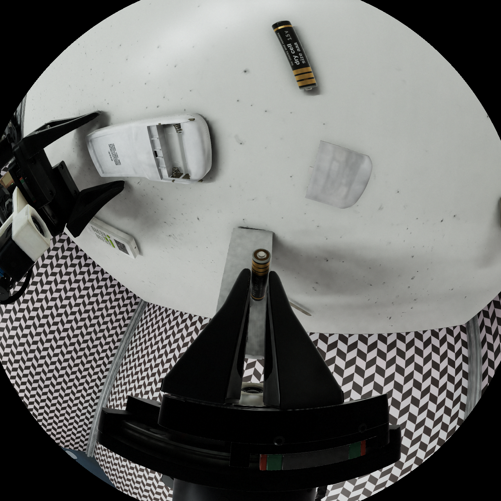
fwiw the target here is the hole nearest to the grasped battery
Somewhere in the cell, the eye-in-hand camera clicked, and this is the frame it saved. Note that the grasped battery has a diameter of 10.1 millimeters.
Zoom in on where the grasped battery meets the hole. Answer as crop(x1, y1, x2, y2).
crop(220, 250, 320, 350)
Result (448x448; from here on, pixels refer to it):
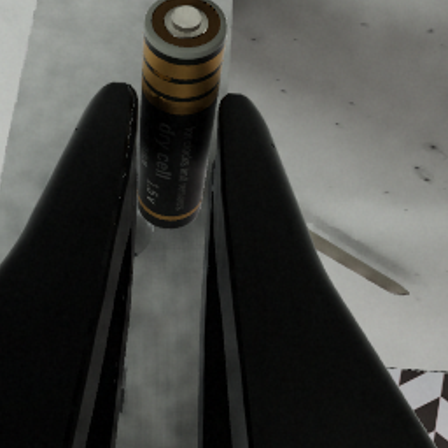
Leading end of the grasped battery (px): (168, 205)
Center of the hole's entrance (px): (116, 226)
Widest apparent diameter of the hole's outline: 75 px
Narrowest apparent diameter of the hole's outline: 68 px
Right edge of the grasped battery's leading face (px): (200, 206)
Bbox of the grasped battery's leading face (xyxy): [137, 178, 200, 232]
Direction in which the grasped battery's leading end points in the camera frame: [-0.02, 0.70, 0.71]
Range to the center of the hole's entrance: 13.9 cm
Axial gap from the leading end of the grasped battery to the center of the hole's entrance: 5.5 mm
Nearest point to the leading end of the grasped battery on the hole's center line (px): (115, 214)
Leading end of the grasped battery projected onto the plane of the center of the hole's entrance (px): (167, 218)
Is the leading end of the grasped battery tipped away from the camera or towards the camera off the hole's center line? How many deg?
8° towards
